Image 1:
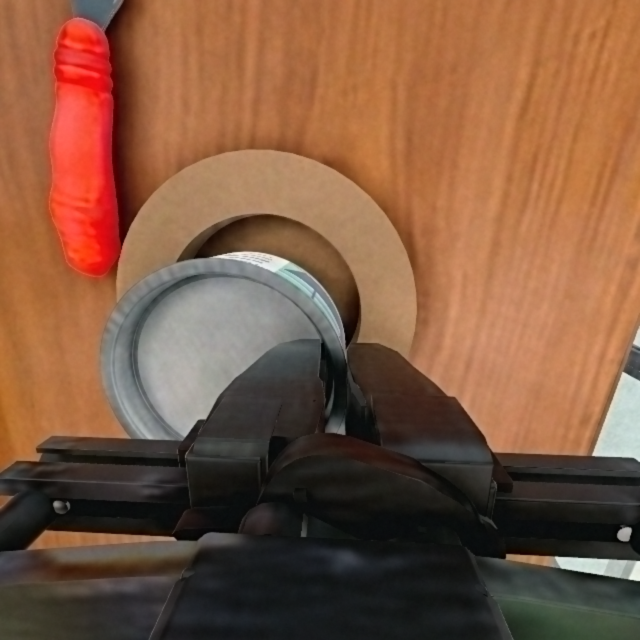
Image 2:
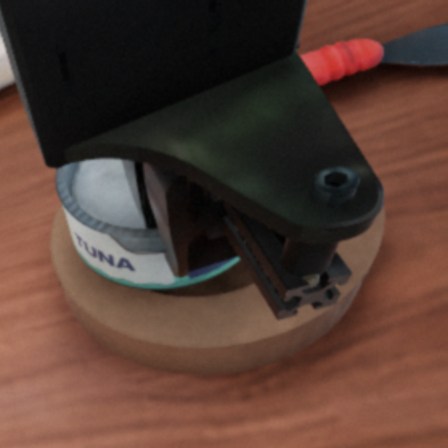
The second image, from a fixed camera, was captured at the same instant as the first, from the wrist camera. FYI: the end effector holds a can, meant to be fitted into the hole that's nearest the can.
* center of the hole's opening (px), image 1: x=262, y=315
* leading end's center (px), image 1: x=252, y=344
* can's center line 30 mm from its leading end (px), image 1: x=224, y=383
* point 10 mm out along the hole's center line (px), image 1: x=255, y=324
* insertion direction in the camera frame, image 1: [0.07, -0.28, 0.96]
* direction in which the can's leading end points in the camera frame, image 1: [0.07, -0.28, 0.96]
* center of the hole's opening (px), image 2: x=194, y=216
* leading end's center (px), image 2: x=161, y=217
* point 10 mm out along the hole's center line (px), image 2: x=194, y=198
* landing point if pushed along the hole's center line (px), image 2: x=161, y=220
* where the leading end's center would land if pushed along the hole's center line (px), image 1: x=254, y=342
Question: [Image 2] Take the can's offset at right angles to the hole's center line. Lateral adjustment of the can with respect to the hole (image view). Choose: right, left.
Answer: Right
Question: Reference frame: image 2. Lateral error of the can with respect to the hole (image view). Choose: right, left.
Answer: Left
